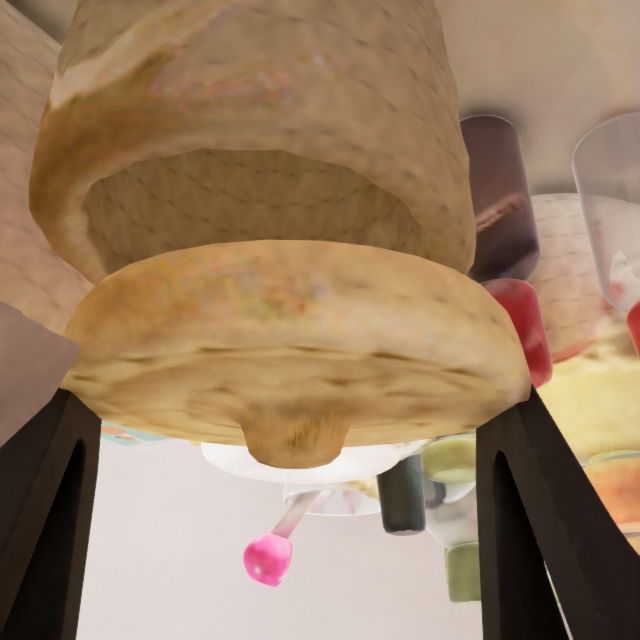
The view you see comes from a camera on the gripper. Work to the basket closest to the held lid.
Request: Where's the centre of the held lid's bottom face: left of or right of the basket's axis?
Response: Right
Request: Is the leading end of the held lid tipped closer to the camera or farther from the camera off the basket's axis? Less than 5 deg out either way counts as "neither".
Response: Closer
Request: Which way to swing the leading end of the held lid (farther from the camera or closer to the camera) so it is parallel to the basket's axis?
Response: Farther
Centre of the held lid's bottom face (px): (296, 329)
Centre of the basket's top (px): (265, 263)
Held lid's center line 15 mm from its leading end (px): (295, 413)
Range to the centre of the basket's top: 12.2 cm
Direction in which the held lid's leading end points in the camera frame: [0.01, -0.94, 0.35]
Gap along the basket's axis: 14 mm
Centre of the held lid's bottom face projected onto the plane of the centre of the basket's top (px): (297, 264)
